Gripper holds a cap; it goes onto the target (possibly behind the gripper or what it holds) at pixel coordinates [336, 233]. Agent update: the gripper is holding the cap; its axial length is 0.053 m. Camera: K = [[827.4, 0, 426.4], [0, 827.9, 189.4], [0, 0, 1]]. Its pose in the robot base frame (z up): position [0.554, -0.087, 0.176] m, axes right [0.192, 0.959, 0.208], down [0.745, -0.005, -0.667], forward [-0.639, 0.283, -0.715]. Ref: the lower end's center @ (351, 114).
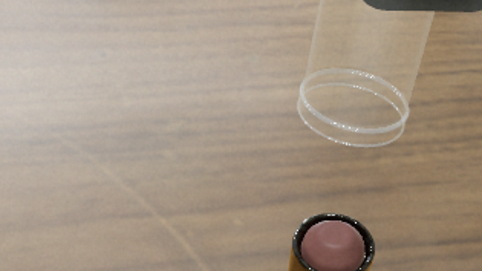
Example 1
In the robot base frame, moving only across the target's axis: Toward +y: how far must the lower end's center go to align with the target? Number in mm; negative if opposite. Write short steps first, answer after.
Move to the right ≈ 1.5 mm, along [0.27, 0.96, 0.00]
Move away from the viewer ≈ -7.9 mm, along [-0.96, 0.27, 0.00]
y: 1.5 × 0.96 + -7.9 × 0.27 = -0.7 mm
Final answer: -0.7

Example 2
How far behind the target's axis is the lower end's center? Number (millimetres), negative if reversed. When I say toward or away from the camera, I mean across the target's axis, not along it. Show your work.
Lower end at (351, 114), target at (336, 233)
Gap along the axis ≈ 21.2 mm
Pushed straight on, it lands at (335, 199)
Its miss has a component of 33.2 px away from the viewer
Scale that way ≈ 4.18 px/mm
Offset = 33.2 / 4.18 = 7.9 mm
Final answer: 7.9

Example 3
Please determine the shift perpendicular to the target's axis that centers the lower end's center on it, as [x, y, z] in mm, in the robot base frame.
[8.0, -0.7, 0.0]

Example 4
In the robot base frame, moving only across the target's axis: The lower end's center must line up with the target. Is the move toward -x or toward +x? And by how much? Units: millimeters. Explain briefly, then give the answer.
Move to the right ≈ 1.5 mm, along [0.27, 0.96, 0.00]
Move away from the viewer ≈ -7.9 mm, along [-0.96, 0.27, 0.00]
x: 1.5 × 0.27 + -7.9 × -0.96 = 8.0 mm
Final answer: +x, 8.0 mm

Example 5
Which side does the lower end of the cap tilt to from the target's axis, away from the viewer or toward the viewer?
Toward

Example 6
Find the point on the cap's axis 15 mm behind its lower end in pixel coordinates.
(370, 35)

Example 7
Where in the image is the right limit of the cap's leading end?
(404, 127)

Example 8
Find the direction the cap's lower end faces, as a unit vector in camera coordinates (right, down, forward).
[-0.25, 0.77, 0.59]

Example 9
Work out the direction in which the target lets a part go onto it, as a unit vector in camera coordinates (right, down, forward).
[-0.21, 0.67, 0.72]

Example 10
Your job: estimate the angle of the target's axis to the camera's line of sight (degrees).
40 degrees

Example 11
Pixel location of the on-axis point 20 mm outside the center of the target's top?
(352, 154)

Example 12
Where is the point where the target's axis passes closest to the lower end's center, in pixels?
(353, 149)
